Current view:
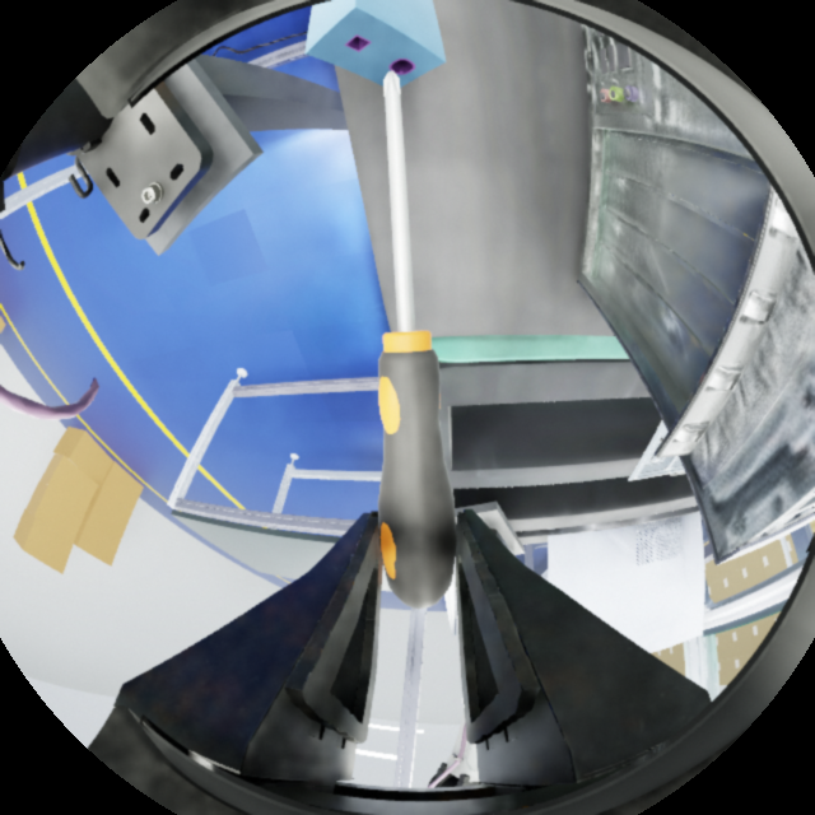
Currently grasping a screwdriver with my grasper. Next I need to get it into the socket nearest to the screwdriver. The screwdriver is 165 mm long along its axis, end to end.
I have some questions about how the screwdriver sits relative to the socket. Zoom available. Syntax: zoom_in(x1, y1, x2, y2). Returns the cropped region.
zoom_in(320, 20, 450, 150)
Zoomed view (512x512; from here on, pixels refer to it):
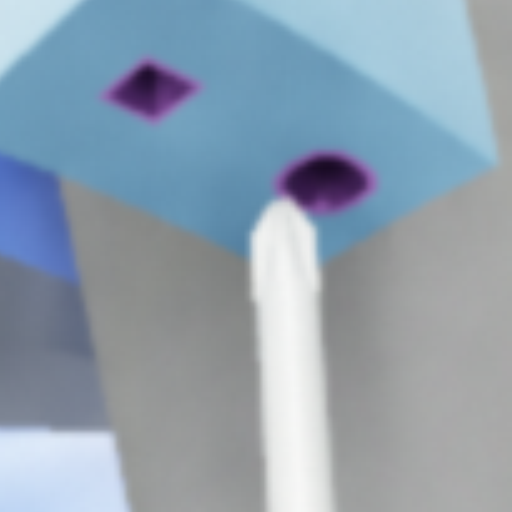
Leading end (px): (281, 204)
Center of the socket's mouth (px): (325, 183)
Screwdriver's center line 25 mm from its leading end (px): (296, 442)
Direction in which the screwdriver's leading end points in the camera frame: [-0.06, -0.97, -0.25]
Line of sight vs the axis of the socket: 43 degrees
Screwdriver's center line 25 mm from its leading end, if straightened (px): (299, 439)
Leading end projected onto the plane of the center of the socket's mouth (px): (280, 188)
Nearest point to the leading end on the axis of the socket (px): (327, 199)

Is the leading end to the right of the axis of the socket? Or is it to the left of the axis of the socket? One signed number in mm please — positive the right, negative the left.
-3.3

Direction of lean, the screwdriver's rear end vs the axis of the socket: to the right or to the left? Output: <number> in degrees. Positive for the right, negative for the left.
0

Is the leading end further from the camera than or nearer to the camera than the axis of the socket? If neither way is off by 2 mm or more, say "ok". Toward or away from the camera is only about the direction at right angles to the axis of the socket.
ok
